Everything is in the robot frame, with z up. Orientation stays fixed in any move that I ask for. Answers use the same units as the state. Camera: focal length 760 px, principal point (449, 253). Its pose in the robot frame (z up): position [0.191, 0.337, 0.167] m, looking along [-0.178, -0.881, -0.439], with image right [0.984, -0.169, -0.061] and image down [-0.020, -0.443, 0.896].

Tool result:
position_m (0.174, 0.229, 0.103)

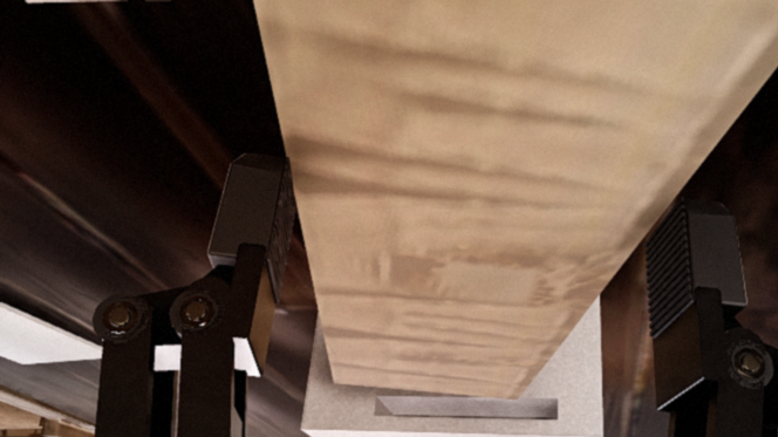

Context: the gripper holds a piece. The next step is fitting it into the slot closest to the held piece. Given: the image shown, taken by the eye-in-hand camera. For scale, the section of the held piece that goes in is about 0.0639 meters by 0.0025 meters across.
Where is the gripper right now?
(0.174, 0.229, 0.103)

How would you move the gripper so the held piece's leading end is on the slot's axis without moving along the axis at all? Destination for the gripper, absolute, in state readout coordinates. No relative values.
(0.184, 0.229, 0.103)
